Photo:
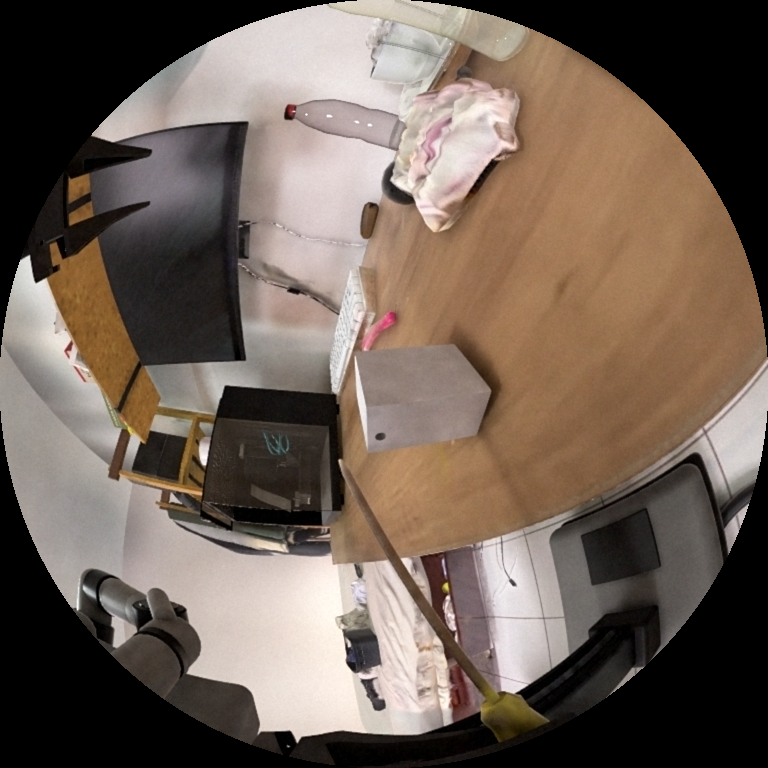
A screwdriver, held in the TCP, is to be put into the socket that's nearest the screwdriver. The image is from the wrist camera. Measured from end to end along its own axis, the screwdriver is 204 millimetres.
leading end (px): [340, 460]
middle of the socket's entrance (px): [380, 436]
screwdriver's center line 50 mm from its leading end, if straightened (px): [353, 560]
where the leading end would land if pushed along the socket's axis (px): [339, 456]
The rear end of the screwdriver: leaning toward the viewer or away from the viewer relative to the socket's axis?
away
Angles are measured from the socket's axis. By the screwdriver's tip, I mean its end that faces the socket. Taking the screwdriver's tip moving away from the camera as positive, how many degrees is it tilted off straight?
-2°
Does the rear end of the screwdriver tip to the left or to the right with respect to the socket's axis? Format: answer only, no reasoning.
right
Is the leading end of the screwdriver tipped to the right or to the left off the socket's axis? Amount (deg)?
left, 17°
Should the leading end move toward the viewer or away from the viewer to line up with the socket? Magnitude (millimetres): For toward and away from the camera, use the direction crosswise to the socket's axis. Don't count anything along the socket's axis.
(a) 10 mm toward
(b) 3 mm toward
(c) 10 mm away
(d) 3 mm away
a
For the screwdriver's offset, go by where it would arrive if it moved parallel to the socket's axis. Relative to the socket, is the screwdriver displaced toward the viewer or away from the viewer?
Away from the viewer
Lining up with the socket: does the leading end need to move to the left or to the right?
right
